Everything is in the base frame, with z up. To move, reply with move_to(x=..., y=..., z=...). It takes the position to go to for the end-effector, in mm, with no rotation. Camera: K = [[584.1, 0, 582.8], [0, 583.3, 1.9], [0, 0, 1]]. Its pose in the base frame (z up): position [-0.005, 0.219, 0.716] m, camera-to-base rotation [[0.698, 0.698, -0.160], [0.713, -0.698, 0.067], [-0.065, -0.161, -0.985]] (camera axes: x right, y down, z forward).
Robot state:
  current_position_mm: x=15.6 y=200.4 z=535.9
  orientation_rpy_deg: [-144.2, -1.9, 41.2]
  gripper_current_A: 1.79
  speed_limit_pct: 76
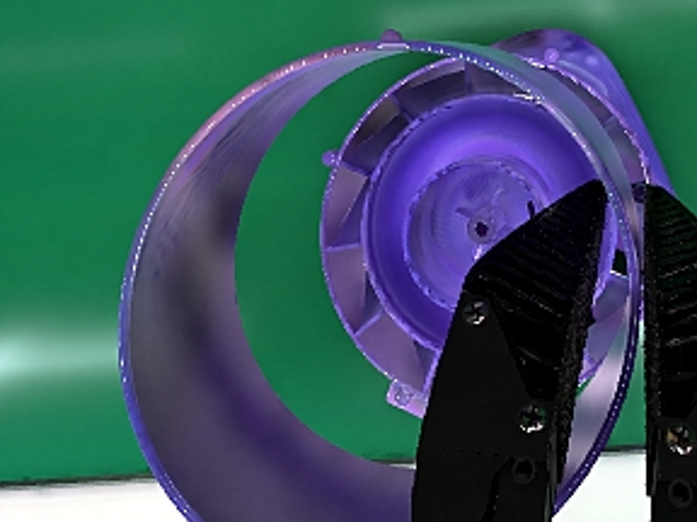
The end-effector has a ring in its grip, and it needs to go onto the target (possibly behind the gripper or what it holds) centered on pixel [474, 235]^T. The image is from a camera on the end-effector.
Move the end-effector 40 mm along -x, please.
move_to(x=-24.4, y=200.4, z=535.9)
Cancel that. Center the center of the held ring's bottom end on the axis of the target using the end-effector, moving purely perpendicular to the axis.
move_to(x=21.7, y=205.9, z=535.9)
